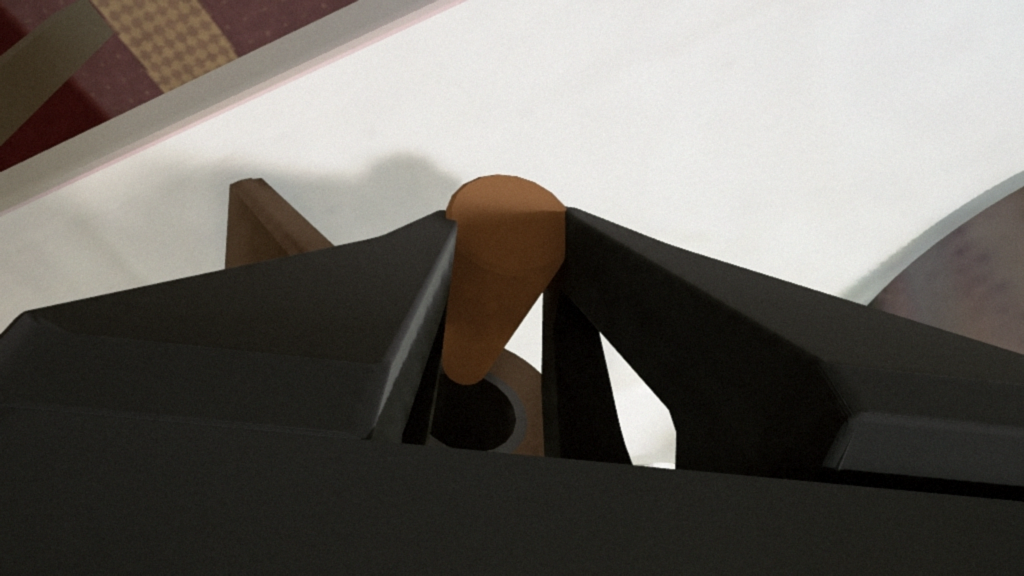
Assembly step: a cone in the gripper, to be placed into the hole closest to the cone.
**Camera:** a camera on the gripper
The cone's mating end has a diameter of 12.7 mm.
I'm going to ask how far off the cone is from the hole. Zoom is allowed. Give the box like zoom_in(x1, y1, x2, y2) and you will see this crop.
zoom_in(280, 120, 730, 570)
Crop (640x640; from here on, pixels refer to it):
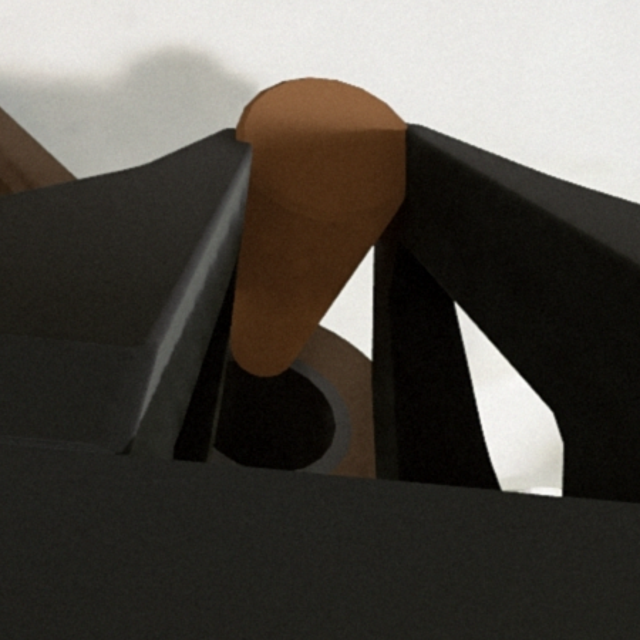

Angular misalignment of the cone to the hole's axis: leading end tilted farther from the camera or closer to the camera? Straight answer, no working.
farther

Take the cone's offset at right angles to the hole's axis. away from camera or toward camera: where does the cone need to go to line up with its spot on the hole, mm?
toward camera, 7.9 mm

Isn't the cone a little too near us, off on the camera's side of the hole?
No

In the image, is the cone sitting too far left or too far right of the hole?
Left

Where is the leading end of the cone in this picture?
(261, 353)

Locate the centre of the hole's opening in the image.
(265, 412)

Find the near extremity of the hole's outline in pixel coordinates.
(246, 467)

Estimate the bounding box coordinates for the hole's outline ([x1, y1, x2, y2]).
[193, 359, 334, 471]

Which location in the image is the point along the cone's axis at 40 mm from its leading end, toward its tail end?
(330, 142)

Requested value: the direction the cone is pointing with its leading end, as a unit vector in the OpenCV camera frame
[-0.21, 0.57, 0.80]

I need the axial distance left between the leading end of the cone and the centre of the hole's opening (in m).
0.0013 m

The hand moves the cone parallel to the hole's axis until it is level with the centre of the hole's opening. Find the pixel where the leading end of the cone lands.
(259, 360)
